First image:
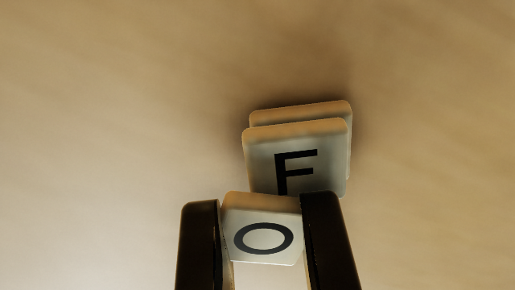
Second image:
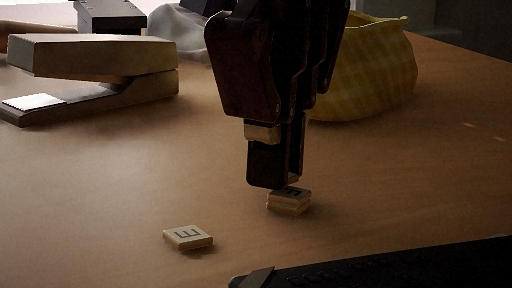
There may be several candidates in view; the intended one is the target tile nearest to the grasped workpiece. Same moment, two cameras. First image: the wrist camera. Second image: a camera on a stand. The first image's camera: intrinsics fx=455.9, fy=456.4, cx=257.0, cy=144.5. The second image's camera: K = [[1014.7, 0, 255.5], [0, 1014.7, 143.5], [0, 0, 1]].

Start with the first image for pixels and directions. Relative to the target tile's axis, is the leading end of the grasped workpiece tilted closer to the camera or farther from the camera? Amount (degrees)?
closer, 3°

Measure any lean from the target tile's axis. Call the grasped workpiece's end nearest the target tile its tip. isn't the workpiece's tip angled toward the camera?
yes

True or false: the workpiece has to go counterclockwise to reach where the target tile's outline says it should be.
True.

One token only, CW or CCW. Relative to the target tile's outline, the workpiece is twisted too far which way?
CW

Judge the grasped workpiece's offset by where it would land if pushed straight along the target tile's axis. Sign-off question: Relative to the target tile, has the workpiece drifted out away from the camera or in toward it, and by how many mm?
Out away from the camera, 11.7 mm

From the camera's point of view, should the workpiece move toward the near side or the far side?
Toward the near side.

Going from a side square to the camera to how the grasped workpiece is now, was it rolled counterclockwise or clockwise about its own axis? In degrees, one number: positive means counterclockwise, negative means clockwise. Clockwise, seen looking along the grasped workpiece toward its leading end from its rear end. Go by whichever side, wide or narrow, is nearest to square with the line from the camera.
-18

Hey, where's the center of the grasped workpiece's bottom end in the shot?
(262, 222)

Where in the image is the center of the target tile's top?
(297, 173)

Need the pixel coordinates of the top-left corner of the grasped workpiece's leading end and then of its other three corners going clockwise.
(225, 186), (321, 197), (292, 251), (208, 244)

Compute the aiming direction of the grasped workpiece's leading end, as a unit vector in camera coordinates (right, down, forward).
[-0.06, -0.70, 0.72]

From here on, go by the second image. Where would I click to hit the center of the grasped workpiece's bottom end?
(275, 181)

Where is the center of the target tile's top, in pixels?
(289, 191)

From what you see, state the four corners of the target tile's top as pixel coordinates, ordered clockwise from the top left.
(266, 193), (280, 183), (312, 189), (299, 200)

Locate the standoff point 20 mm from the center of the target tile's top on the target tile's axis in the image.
(292, 156)

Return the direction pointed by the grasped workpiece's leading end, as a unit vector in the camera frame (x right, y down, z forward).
[-0.02, 0.96, 0.28]

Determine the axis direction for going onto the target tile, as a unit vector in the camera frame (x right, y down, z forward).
[-0.05, 0.95, 0.31]

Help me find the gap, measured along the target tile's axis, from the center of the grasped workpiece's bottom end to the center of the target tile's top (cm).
0.10 cm

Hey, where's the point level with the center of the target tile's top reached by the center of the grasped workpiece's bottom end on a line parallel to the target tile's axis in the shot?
(275, 183)

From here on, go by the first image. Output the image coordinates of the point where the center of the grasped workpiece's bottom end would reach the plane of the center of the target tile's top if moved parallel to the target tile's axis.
(262, 218)

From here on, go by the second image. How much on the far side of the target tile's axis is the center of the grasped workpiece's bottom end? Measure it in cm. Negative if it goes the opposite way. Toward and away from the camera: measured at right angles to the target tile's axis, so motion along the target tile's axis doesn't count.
+1.17

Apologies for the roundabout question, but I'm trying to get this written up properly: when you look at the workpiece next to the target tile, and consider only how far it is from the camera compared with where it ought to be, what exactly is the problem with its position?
It's too far from the camera
